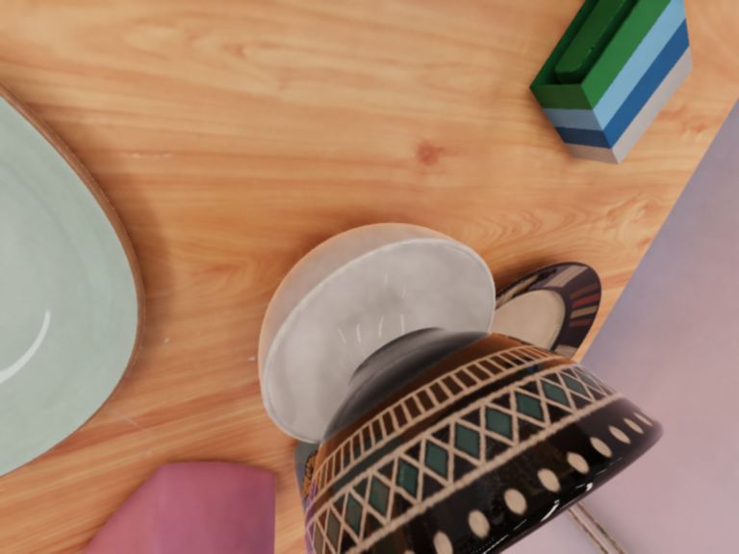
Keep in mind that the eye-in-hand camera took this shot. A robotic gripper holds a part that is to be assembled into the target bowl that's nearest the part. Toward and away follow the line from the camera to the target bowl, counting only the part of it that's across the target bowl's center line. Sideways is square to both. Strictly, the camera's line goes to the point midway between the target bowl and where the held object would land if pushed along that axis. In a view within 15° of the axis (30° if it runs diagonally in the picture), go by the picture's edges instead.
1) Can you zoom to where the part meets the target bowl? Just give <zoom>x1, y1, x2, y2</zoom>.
<zoom>120, 80, 580, 540</zoom>
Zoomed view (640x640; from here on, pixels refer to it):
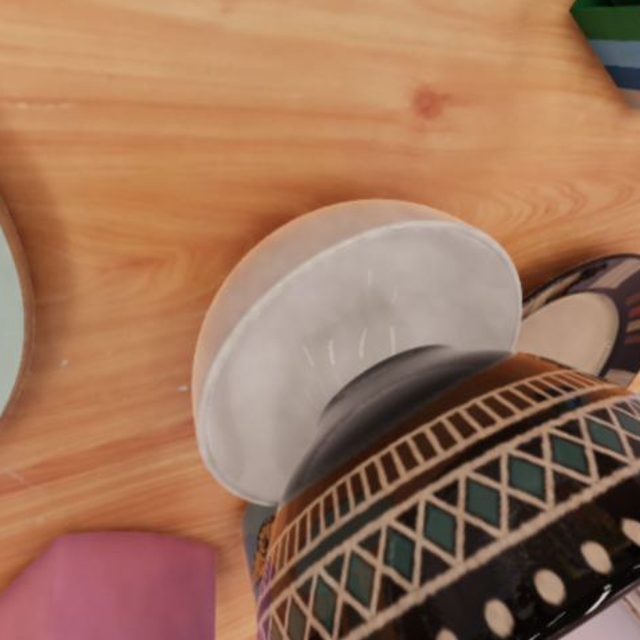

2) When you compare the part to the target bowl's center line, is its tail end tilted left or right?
Left

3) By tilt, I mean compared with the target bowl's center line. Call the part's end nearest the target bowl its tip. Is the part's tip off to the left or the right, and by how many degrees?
The right, 6°

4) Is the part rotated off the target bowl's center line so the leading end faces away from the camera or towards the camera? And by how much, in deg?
Towards, 10 degrees

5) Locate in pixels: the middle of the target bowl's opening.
x=384, y=386

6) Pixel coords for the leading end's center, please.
x=393, y=400

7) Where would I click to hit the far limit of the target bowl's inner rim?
x=430, y=452

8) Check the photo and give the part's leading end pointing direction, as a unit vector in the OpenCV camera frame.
[-0.39, -0.64, 0.66]

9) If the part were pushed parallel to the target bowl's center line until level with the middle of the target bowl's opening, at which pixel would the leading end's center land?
x=383, y=386
